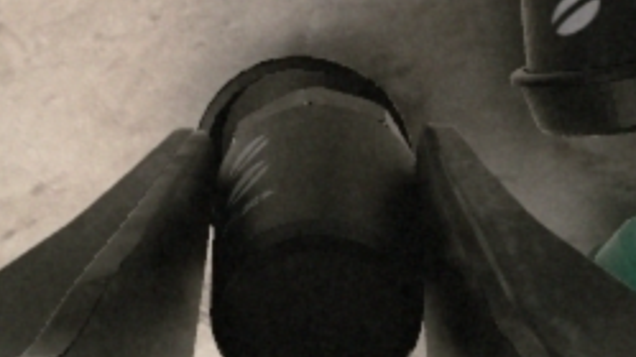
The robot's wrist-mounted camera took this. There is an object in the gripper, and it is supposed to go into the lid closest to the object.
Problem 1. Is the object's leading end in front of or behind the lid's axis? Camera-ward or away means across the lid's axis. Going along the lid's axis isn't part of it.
In front
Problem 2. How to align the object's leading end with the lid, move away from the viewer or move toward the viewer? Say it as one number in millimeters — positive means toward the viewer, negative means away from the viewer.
-3
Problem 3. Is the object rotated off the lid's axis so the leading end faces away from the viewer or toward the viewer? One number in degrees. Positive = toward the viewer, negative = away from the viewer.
+3
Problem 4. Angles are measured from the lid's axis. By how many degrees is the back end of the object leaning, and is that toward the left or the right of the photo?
6°, toward the right.
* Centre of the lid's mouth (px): [302, 164]
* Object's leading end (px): [319, 177]
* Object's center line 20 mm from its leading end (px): [318, 239]
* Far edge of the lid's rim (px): [275, 252]
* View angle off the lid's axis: 20°
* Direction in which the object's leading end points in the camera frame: [-0.05, -0.30, 0.95]
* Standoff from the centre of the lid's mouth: 10 mm
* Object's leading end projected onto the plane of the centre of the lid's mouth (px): [325, 156]
